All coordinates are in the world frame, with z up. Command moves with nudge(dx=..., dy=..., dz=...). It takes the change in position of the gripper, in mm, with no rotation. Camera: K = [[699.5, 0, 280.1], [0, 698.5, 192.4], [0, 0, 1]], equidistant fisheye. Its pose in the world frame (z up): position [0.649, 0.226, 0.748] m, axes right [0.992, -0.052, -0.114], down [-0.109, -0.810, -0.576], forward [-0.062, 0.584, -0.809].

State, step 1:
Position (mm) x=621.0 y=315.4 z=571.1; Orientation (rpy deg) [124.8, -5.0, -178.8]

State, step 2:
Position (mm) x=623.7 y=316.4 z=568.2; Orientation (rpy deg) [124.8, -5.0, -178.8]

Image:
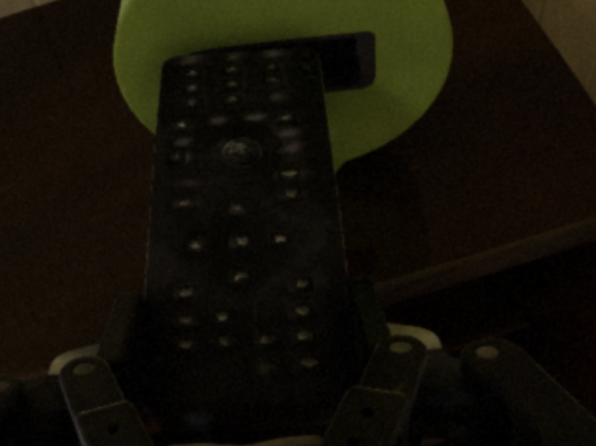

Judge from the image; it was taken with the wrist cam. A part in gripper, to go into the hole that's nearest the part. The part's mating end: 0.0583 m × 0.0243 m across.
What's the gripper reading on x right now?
623.7
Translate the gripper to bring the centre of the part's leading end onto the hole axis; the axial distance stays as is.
nudge(dx=16.0, dy=-0.1, dz=-5.4)
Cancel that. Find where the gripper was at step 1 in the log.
x=621.0 y=315.4 z=571.1
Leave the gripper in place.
nudge(dx=0.0, dy=0.0, dz=0.0)
